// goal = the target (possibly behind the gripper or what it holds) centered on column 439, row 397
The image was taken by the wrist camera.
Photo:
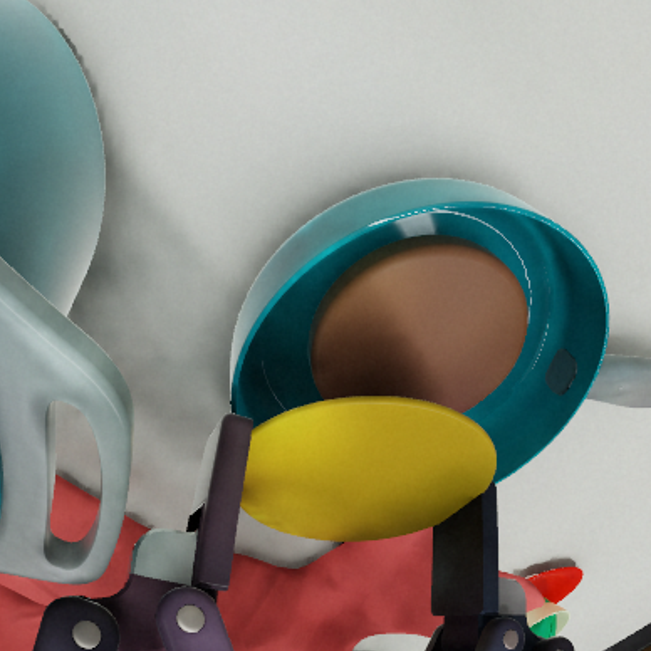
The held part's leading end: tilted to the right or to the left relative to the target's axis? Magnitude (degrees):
12° right
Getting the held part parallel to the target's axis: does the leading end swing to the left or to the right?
Left
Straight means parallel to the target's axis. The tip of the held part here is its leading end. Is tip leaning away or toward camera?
toward
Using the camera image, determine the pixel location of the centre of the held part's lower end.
[361, 480]
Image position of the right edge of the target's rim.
[605, 325]
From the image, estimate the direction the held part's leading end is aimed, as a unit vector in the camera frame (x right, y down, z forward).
[-0.07, -0.69, 0.72]
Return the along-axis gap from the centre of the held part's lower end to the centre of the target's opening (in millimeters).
18.8
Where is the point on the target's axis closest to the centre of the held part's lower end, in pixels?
[464, 445]
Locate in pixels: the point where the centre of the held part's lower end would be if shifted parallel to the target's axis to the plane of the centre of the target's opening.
[345, 428]
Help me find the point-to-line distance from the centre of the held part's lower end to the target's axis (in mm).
27.1
